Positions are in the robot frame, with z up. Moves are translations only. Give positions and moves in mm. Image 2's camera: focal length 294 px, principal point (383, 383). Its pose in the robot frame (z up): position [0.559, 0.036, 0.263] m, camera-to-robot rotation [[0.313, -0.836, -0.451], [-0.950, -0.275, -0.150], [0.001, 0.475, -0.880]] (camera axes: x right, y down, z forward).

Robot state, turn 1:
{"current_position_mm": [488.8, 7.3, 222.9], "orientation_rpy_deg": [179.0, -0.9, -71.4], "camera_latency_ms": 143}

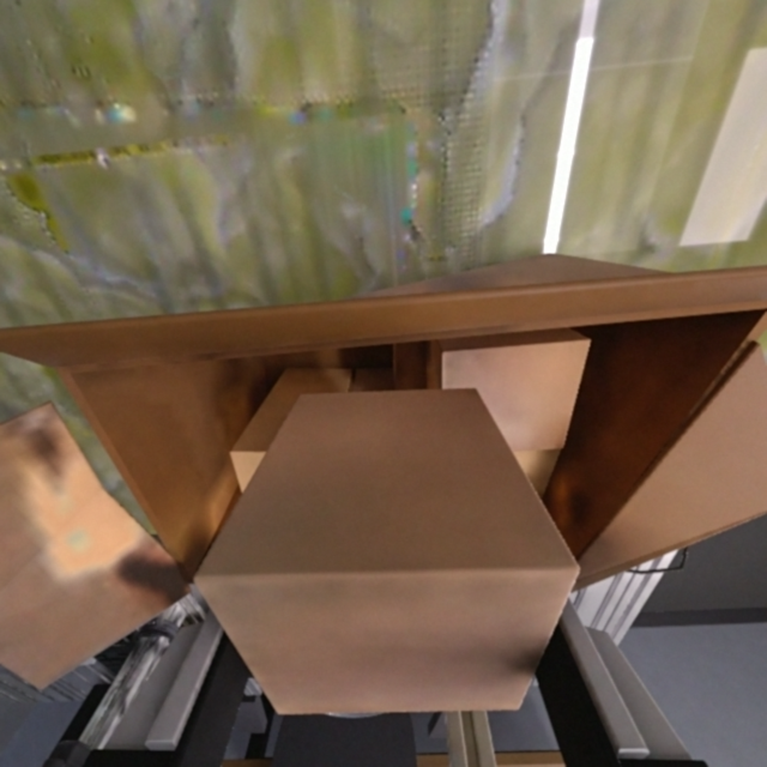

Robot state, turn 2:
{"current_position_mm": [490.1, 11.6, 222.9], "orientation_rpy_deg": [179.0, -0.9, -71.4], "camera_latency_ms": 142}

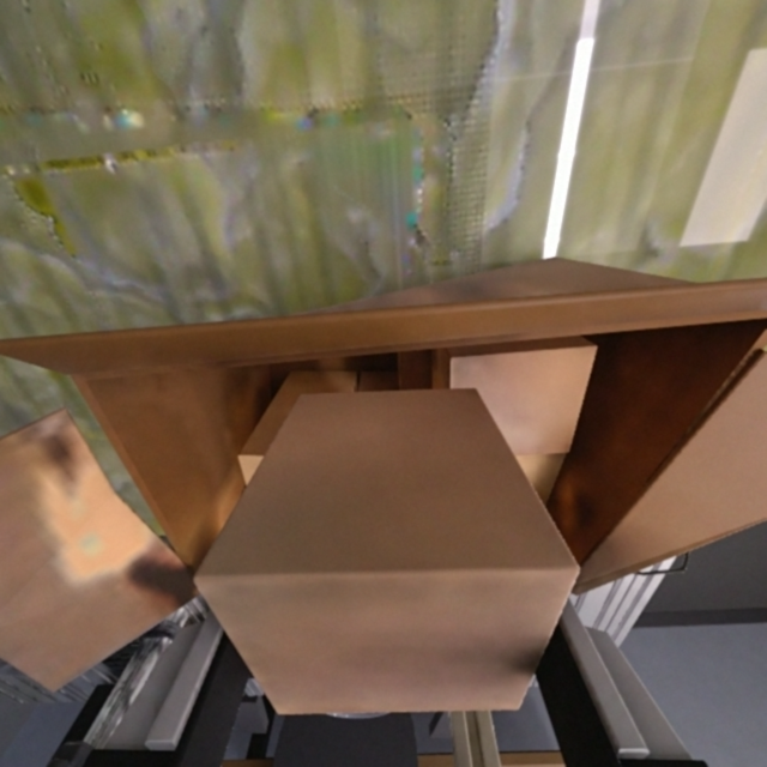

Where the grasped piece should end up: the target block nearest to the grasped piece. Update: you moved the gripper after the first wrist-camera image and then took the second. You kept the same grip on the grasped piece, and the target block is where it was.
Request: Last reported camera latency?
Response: 142 ms
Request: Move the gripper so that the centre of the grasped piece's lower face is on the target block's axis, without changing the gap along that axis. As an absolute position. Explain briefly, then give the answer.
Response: Now at [490.1, 11.6, 222.9]
Move by [3.4, -18.5, 0.0]
x: 490.1 + 3.4 = 493.5
y: 11.6 - 18.5 = -6.9
z: 222.9 + 0.0 = 222.9
Answer: [493.5, -6.9, 222.9]
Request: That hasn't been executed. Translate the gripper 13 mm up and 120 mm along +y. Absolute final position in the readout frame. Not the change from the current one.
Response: [490.1, 131.6, 235.9]
